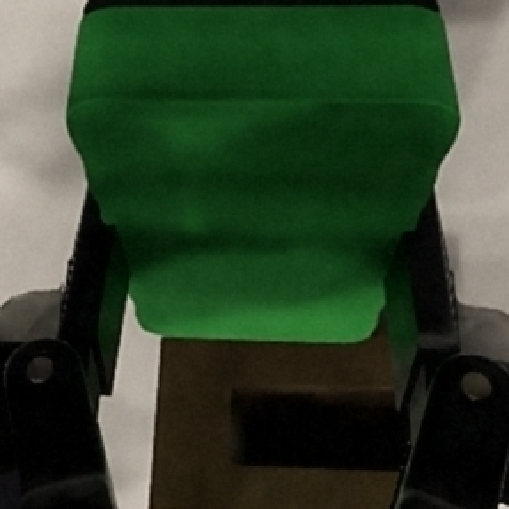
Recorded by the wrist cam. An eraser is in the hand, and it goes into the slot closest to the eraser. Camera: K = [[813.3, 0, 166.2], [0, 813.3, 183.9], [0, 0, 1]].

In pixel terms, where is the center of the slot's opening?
[333, 426]
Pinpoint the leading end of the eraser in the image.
[254, 300]
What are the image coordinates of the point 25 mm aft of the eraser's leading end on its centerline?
[254, 260]
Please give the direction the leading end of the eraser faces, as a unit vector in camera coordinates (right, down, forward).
[0.09, 0.48, 0.87]
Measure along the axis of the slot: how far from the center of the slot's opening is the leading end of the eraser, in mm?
Hard to tell when looking along the axis: roughly 32 to 56 mm. A look from the side would help.
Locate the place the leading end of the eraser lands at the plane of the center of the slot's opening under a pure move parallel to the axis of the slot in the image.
[272, 339]
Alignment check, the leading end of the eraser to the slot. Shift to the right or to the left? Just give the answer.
right
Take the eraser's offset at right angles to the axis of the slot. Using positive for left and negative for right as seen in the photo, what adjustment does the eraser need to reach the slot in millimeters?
-14.9 mm
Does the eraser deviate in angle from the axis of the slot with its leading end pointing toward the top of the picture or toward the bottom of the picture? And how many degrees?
1° down
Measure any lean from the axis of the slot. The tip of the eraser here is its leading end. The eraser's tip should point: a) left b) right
b
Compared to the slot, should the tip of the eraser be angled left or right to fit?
Right.
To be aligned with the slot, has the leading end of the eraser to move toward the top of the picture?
no
